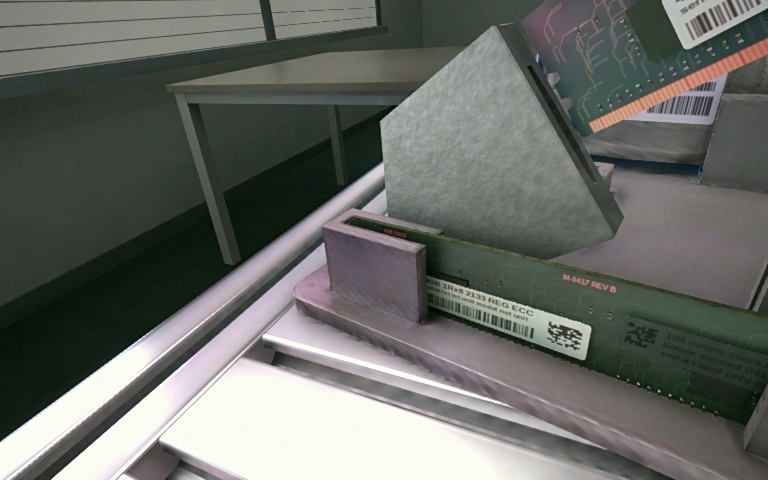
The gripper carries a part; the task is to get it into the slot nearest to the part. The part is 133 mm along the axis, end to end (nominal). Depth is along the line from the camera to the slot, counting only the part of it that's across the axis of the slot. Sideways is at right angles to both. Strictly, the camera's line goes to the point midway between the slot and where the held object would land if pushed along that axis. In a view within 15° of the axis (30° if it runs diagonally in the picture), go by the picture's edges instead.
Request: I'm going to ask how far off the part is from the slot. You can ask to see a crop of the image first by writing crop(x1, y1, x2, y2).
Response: crop(390, 0, 700, 310)
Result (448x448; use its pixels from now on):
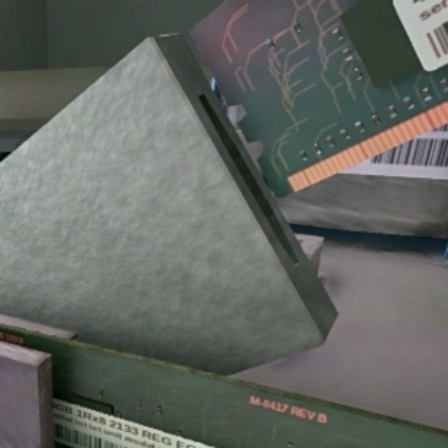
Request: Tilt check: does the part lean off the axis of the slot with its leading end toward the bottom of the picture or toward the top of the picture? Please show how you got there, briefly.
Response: Leading end at (235, 115)
20 mm back along its center line: (364, 36)
If it were straight, that would be at (366, 29)
The difference has a component of 5.7 px toward the bottom of the picture
At about 7.39 px/mm, that's 5.7 / 7.39 = 0.8 mm
Its back end leans asin(0.8 / 20) = 2° that way, so its leading end points toward the top of the picture
Answer: Up
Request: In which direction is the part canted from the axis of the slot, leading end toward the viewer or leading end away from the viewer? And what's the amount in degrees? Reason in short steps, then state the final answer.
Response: If it were straight, the part would be seen about 73° from end-on
It's seen about 64° from end-on
Its back end leans 73 - 64 = 9° toward the viewer, so its leading end points away from the viewer
Answer: 9° away
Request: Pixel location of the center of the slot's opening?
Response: (250, 180)
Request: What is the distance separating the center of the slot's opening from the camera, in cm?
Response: 11.4 cm
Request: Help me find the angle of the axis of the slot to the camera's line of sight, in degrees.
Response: 71
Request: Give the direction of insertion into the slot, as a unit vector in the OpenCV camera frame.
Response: [-0.62, 0.32, 0.71]
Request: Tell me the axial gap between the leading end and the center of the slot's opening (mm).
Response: 3.0
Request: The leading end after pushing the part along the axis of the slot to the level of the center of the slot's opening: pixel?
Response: (218, 126)
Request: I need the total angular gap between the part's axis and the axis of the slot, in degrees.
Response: 9
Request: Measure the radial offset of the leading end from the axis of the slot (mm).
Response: 10.3
